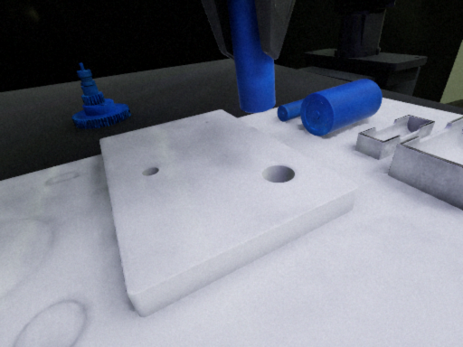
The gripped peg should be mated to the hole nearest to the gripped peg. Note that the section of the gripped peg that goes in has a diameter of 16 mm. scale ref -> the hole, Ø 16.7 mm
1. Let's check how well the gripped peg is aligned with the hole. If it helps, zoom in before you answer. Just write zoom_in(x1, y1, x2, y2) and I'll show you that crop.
zoom_in(120, 0, 370, 250)
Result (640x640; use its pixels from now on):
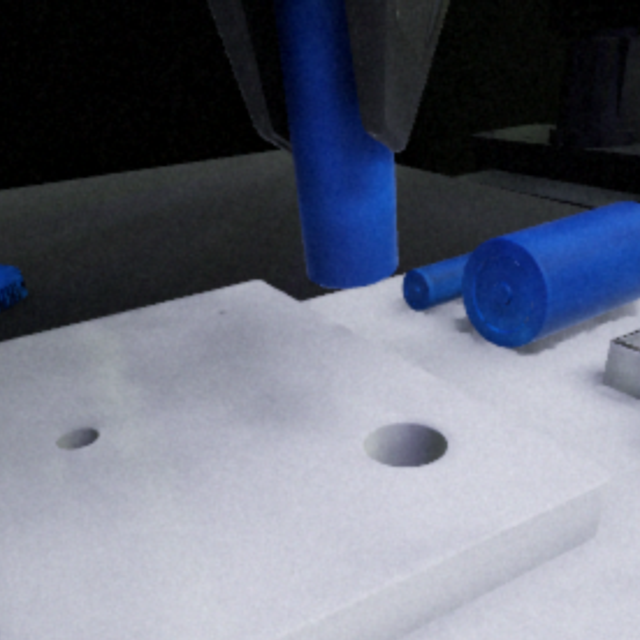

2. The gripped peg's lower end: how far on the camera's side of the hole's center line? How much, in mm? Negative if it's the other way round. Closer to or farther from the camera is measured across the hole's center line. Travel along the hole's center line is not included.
0

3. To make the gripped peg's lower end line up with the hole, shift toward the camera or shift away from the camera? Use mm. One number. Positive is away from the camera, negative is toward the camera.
0

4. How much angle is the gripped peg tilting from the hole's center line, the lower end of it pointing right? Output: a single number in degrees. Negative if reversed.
2

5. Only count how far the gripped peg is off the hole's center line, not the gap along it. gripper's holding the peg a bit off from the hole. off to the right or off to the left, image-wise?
to the left

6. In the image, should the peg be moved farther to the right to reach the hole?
Yes

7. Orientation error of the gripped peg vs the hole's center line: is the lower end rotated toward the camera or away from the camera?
Away
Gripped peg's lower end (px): (352, 270)
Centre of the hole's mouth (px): (404, 443)
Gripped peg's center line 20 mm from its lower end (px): (343, 151)
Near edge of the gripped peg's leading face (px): (350, 290)
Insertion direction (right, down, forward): [0.08, 0.84, 0.53]
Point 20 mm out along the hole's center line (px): (406, 353)
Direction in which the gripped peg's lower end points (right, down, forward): [0.13, 0.79, 0.60]
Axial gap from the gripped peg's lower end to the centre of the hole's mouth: 36 mm
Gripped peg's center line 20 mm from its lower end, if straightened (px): (348, 148)
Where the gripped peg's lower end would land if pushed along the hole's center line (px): (356, 442)
